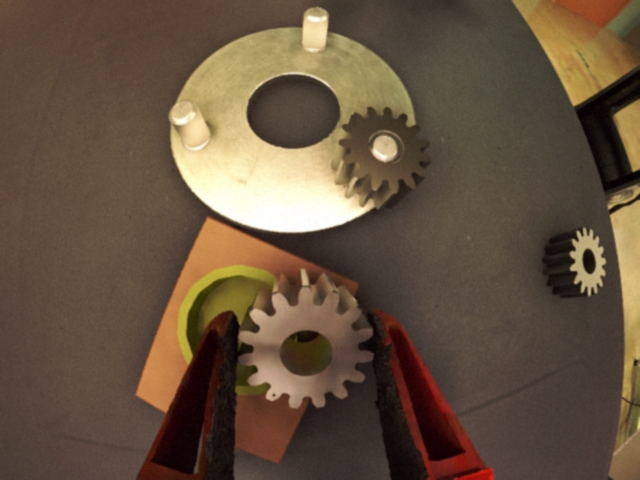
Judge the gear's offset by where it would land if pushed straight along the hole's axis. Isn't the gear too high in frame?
Yes
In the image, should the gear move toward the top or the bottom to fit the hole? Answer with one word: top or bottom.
bottom
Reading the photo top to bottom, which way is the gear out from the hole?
Toward the top
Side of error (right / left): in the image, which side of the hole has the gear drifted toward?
Right
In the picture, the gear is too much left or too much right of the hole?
Too much right
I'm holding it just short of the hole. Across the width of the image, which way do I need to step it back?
To the left.
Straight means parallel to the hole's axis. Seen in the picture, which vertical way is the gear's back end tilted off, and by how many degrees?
Down, 16.2°
